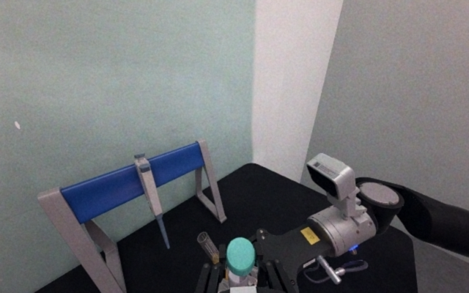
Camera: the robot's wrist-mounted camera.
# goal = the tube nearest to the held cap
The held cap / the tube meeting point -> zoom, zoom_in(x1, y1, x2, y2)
zoom_in(190, 193, 290, 293)
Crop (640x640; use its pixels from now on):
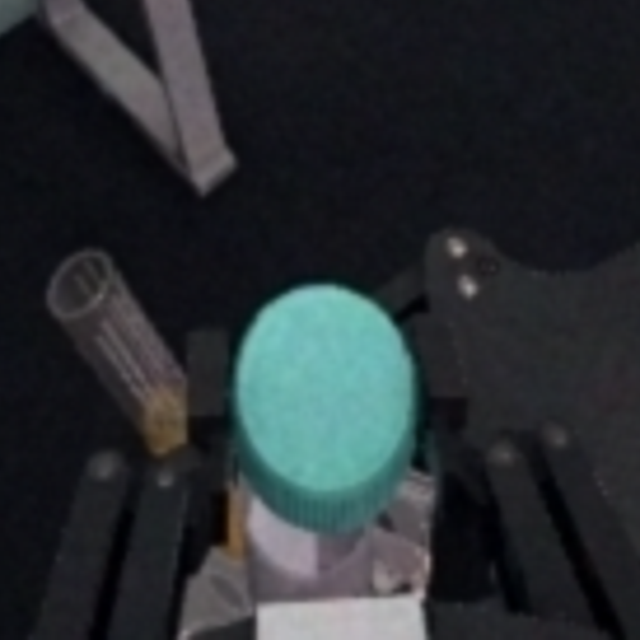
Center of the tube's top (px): (306, 488)
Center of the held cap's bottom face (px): (323, 414)
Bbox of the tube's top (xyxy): [237, 409, 375, 580]
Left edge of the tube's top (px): (236, 488)
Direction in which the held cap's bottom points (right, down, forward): [0.01, 0.85, 0.53]
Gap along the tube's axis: 2.92 cm
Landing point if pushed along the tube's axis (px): (323, 492)
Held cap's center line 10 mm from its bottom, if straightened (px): (323, 384)
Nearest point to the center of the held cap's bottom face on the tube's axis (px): (305, 410)
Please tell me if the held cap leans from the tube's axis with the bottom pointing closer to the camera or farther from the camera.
Farther
